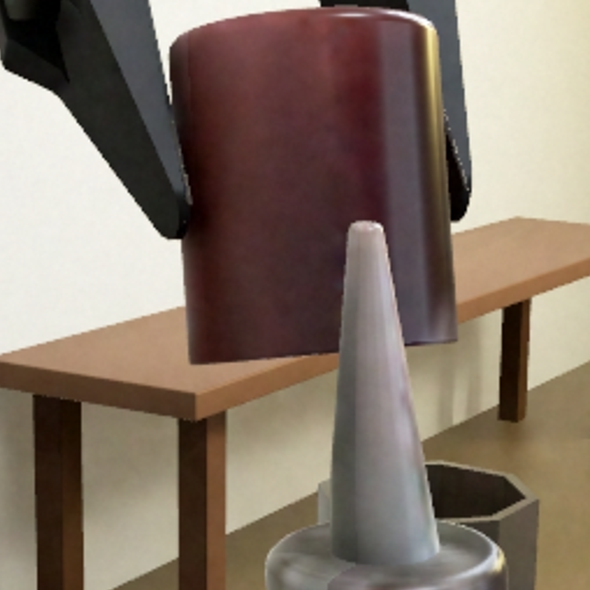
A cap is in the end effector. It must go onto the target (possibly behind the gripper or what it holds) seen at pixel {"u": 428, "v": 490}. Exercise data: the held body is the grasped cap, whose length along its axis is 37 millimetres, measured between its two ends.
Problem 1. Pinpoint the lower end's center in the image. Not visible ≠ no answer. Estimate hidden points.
(325,354)
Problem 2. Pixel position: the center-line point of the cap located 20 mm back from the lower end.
(309,178)
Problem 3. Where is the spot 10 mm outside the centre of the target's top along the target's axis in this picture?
(431,410)
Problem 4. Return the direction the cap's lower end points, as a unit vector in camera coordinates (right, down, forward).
[0.09, 1.00, 0.04]
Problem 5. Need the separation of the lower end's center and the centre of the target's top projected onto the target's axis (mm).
18
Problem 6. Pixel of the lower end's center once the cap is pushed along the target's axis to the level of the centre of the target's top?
(322,503)
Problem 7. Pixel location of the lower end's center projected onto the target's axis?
(433,346)
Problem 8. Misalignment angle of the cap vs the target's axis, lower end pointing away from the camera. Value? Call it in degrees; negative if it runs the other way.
-12.3
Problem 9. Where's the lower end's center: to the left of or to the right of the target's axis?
Left
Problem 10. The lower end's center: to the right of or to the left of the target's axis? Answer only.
Left
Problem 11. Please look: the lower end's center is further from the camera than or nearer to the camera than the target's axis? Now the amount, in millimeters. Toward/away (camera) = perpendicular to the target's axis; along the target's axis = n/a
6 mm nearer
